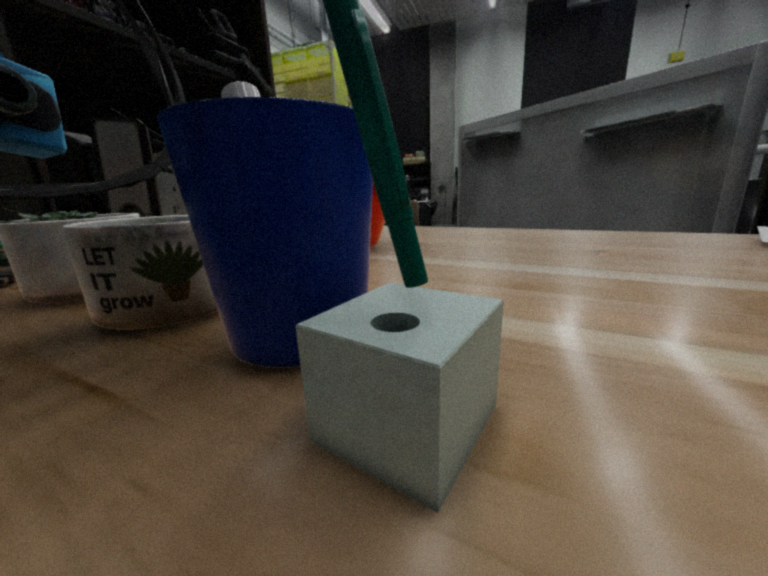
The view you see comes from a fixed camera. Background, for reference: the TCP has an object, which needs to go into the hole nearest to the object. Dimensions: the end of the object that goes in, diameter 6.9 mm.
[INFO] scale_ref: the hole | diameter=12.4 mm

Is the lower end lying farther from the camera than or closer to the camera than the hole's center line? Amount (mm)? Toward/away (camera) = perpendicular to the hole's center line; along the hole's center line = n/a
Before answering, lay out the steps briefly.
Lower end at (417,285), hole at (395,321)
Gap along the axis ≈ 8.7 mm
Pushed straight in, it lands at (417,317)
Its miss has a component of 3.5 px farther from the camera
Scale that way ≈ 1.53 px/mm
Offset = 3.5 / 1.53 = 2.3 mm
=> 2.3 mm farther
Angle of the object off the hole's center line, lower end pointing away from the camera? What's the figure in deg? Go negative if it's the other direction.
-9
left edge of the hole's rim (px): (370,322)
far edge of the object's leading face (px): (417,283)
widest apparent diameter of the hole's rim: 49 px
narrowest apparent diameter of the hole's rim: 19 px
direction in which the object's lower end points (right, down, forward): [0.26, 0.96, 0.12]
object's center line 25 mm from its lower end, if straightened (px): (416,179)
